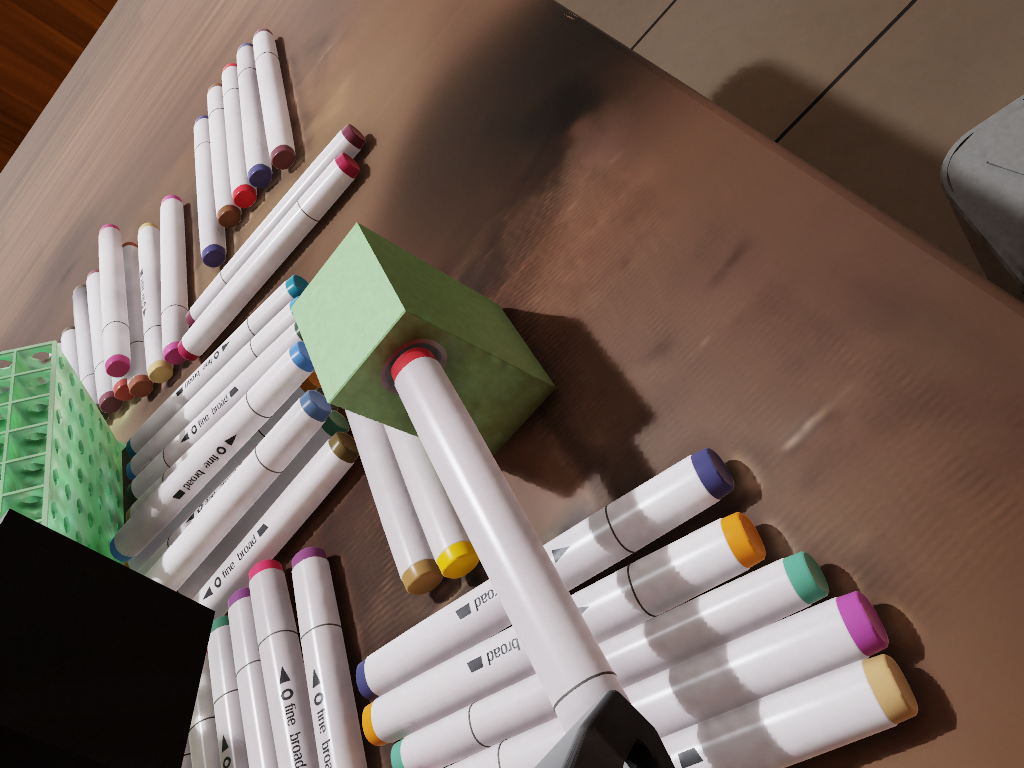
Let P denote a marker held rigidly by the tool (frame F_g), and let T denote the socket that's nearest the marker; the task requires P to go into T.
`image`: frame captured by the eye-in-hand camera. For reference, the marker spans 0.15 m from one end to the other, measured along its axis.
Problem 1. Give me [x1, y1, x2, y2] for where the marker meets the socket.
[260, 290, 520, 550]
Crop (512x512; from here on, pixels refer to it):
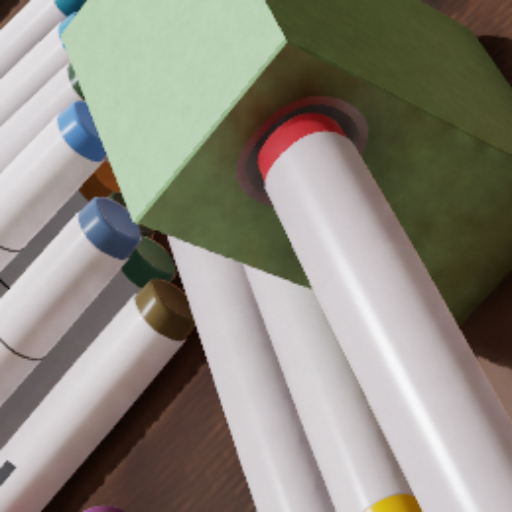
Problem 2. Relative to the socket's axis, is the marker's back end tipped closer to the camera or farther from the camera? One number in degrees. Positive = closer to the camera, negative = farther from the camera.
-6
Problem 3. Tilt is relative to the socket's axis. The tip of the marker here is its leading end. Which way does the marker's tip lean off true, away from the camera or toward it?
Toward
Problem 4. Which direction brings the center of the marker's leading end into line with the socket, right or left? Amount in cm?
right, 0.01 cm
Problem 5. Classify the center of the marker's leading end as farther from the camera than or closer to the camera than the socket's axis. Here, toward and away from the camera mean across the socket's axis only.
closer
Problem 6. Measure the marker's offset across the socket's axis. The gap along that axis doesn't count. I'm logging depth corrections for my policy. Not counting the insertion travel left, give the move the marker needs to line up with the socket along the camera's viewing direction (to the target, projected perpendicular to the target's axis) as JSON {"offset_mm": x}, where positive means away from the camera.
{"offset_mm": 4.0}
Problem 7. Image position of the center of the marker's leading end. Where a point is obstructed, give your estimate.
(297, 143)
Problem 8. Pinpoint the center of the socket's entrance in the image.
(302, 153)
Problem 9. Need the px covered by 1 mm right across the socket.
6.2
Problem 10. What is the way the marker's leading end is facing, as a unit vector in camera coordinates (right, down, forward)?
[-0.43, -0.68, 0.59]
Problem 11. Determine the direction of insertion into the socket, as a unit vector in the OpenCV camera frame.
[-0.40, -0.63, 0.67]
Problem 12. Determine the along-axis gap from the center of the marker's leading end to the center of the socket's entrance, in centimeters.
0.18 cm
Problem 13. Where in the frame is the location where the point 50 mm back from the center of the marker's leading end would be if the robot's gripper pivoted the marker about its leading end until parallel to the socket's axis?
(411, 363)
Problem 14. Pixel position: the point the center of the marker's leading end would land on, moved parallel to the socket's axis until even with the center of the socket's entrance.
(293, 137)
